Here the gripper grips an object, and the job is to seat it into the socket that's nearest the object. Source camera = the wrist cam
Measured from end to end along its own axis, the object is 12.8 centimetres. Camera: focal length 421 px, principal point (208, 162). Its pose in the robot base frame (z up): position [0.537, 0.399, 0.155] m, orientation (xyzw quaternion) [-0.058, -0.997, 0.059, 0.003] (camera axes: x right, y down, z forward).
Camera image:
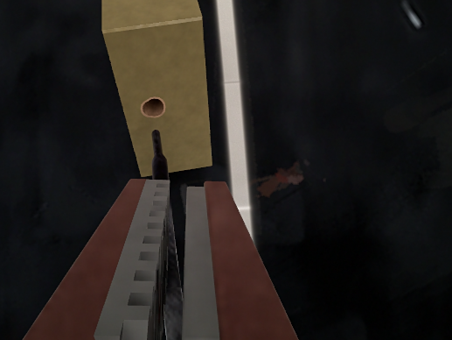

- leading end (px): (155, 133)
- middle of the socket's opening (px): (153, 107)
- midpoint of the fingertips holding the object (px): (176, 233)
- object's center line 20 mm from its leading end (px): (164, 195)
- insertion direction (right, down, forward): [-0.17, -0.73, 0.66]
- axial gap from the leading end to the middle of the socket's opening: 2.5 mm
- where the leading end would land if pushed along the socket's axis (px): (154, 126)
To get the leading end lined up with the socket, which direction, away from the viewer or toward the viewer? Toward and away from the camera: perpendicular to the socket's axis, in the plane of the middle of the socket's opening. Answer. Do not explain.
toward
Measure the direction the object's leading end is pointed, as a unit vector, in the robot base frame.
[0.08, -0.80, -0.60]
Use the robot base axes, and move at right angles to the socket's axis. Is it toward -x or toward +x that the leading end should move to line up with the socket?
-x
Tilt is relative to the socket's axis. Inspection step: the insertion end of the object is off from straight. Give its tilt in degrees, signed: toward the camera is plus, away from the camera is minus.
-2°
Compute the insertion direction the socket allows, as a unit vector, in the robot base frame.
[0.07, -0.82, -0.57]
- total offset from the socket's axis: 6.1 mm
